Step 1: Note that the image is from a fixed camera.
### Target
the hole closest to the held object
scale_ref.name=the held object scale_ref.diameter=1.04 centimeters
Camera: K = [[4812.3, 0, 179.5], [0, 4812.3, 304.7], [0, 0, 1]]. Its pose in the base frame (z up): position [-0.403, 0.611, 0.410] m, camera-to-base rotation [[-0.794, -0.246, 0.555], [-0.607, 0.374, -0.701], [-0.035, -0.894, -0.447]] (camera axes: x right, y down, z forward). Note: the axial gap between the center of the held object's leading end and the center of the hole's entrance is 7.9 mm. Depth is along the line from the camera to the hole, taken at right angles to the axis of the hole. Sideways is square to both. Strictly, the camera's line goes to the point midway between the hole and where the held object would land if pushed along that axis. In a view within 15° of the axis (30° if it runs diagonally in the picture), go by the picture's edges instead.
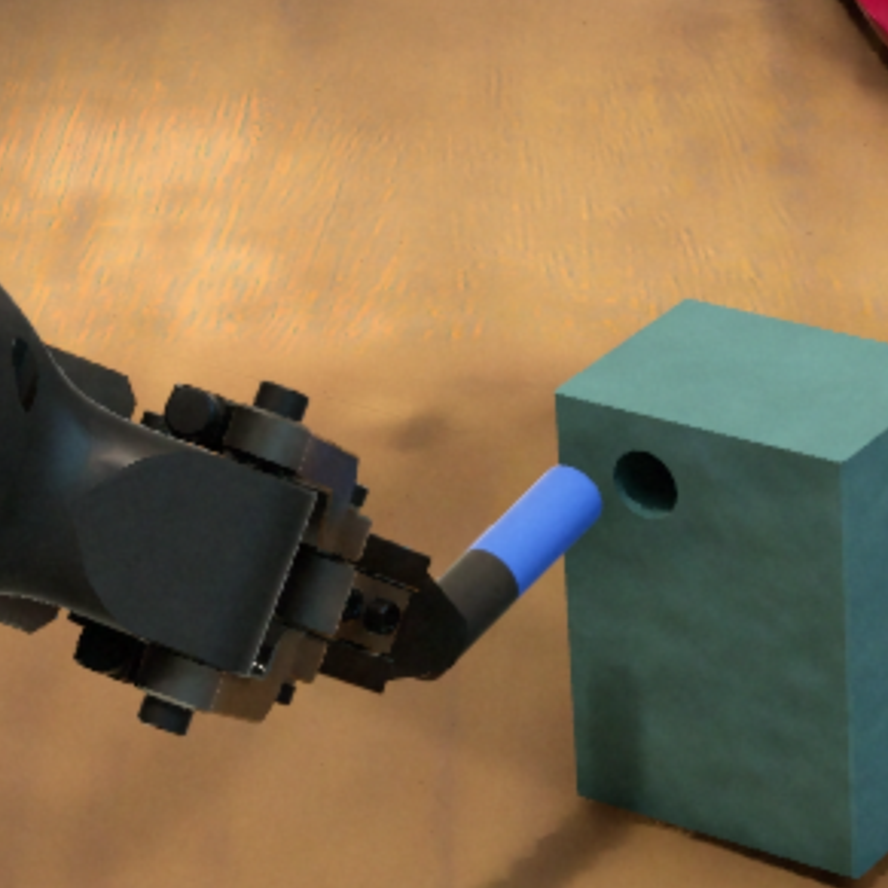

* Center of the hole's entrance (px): [645, 484]
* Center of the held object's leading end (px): [578, 489]
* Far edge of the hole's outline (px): [622, 501]
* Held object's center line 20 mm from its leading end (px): [505, 562]
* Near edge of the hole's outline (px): [667, 468]
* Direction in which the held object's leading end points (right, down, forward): [0.59, -0.51, 0.62]
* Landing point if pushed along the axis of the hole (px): [606, 468]

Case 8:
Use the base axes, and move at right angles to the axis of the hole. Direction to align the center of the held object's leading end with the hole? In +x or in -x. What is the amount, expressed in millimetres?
7 mm -x

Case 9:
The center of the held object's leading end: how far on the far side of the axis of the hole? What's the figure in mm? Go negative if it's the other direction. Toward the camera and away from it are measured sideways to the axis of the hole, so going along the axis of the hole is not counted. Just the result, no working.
4

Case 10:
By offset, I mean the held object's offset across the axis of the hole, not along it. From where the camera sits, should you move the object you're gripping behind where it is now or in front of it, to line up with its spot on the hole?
In front

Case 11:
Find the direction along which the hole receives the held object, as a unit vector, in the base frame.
[0.00, -1.00, 0.00]

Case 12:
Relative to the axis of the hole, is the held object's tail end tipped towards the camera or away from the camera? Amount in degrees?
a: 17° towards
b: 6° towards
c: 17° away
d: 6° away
d

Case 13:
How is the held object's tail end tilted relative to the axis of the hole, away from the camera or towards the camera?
Away

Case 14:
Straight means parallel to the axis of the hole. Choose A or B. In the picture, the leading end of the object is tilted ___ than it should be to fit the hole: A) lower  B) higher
B

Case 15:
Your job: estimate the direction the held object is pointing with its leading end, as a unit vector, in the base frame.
[0.00, -0.99, 0.16]
